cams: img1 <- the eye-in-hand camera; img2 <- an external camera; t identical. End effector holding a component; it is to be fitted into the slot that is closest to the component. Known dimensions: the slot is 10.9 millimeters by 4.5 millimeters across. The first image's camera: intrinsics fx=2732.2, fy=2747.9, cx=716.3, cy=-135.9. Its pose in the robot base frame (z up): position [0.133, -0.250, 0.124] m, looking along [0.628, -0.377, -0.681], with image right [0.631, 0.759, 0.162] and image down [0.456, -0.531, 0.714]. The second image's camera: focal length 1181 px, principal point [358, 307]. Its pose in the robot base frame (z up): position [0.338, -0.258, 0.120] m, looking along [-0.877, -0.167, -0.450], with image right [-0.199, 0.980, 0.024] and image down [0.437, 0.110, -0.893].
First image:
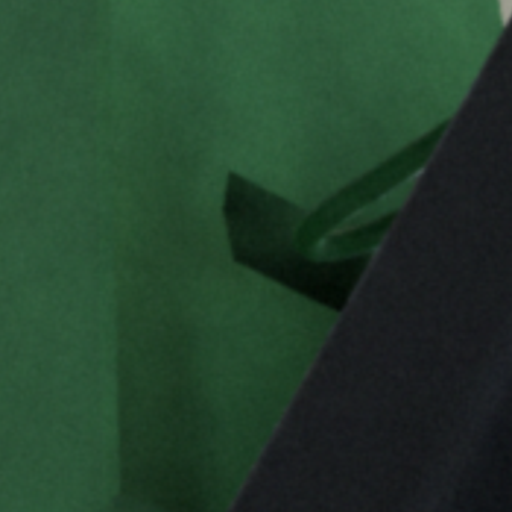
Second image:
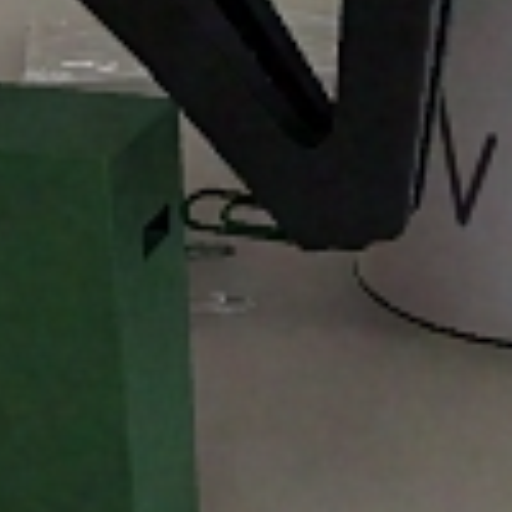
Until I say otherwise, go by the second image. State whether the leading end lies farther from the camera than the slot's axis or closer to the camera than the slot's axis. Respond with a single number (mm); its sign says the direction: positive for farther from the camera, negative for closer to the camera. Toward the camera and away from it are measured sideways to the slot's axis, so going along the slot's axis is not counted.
1.9

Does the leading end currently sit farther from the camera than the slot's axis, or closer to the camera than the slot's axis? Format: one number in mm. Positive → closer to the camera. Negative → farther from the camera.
-1.9

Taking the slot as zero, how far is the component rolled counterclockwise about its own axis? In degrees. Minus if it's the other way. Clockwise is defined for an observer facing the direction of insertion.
27

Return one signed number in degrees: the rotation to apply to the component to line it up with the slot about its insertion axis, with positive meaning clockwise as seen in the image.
27

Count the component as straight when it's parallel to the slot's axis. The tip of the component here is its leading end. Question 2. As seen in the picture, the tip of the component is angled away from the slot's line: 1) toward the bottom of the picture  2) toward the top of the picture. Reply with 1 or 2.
2

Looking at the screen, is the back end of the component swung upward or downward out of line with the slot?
downward

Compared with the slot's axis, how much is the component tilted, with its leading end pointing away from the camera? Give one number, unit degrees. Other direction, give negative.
2
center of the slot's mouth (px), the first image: [323, 261]
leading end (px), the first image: [314, 253]
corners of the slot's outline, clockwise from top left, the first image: [220, 165], [412, 264], [421, 352], [225, 256]
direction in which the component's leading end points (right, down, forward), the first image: [-0.78, 0.52, 0.34]
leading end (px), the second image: [181, 206]
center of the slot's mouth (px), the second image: [157, 230]
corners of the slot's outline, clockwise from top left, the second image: [170, 200], [171, 230], [143, 262], [141, 231]
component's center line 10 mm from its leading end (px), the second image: [252, 215]
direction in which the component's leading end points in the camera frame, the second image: [-0.97, -0.14, 0.20]
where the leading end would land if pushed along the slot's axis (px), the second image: [164, 204]
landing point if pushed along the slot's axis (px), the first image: [269, 284]
